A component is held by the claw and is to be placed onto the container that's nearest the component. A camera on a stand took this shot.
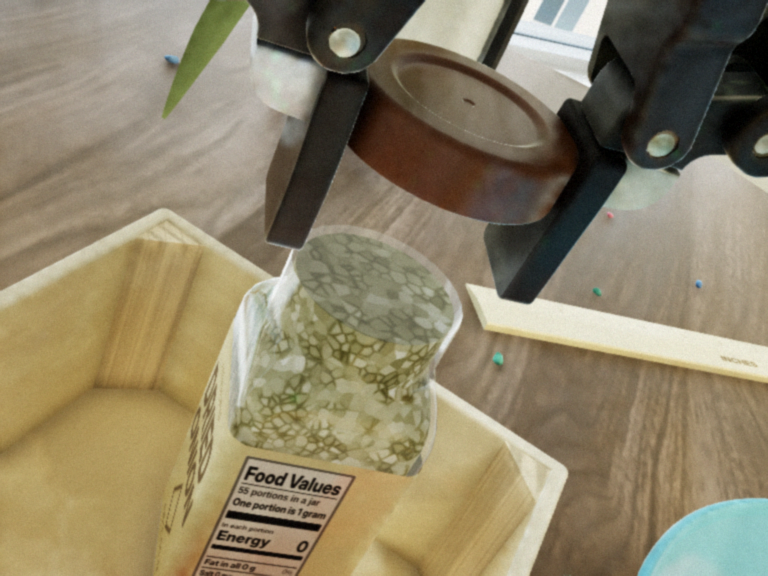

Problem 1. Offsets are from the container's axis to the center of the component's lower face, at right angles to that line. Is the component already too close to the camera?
No

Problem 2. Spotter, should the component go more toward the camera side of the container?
Yes

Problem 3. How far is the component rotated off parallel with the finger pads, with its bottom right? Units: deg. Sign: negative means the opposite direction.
-2
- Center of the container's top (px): (379, 280)
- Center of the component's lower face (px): (443, 152)
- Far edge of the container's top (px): (400, 239)
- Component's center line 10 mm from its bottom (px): (466, 106)
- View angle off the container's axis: 57 deg
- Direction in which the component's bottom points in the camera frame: [-0.39, 0.74, 0.55]
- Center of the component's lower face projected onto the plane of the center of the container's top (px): (386, 265)
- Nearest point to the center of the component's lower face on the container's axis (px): (438, 164)
